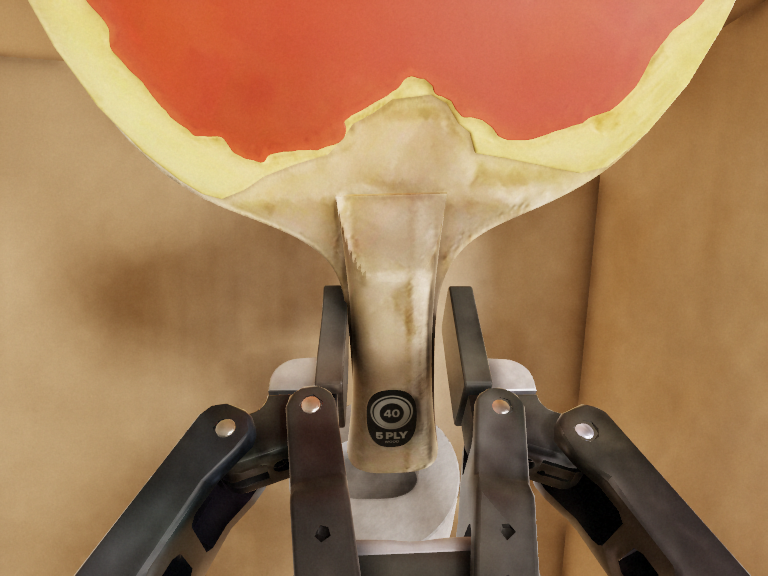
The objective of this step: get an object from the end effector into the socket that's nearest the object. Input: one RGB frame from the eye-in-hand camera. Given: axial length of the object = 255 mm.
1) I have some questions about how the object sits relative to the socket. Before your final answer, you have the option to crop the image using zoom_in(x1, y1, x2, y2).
zoom_in(160, 120, 600, 560)
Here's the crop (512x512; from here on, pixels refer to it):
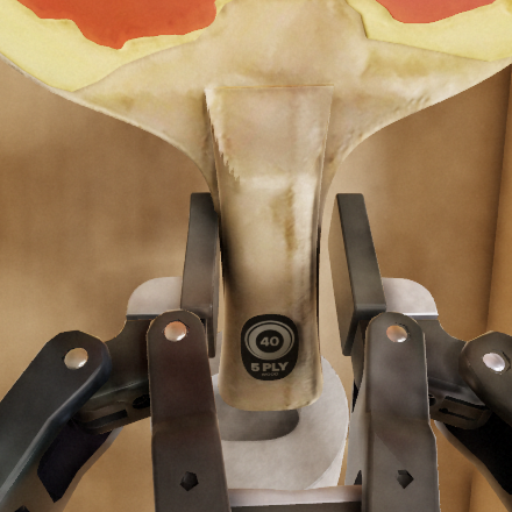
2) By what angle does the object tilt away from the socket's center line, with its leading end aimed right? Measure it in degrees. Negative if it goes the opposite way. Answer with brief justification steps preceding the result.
Leading end at x=270, y=381
50 mm back along its center line: x=274, y=259
If it were straight, that would be at x=272, y=270
The difference has a component of 1.7 px right
At about 3.75 px/mm, that's 1.7 / 3.75 = 0.5 mm
Its tail end leans asin(0.5 / 50) = 1° that way, so its leading end points left
So: -1
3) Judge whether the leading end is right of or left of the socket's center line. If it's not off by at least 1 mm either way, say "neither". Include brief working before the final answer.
Leading end at x=270, y=381, socket at x=249, y=404
Gap along the axis ≈ 14.5 mm
Pushed straight in, it lands at x=270, y=406
Its miss has a component of 20.6 px right
Scale that way ≈ 3.0 px/mm
Offset = 20.6 / 3.0 = 6.9 mm
So: right
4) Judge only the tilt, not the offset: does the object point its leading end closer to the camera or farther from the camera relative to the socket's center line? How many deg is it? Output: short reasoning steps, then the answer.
If it were straight, the object would be seen about 34° from end-on
It's seen about 39° from end-on
Its tail end leans 39 - 34 = 5° farther from the camera, so its leading end points closer to the camera
So: closer, 5°
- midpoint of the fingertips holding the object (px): x=276, y=217
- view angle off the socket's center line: 32°
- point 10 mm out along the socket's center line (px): x=249, y=387
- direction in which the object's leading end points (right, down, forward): [-0.01, 0.83, 0.55]
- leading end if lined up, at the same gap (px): x=249, y=379
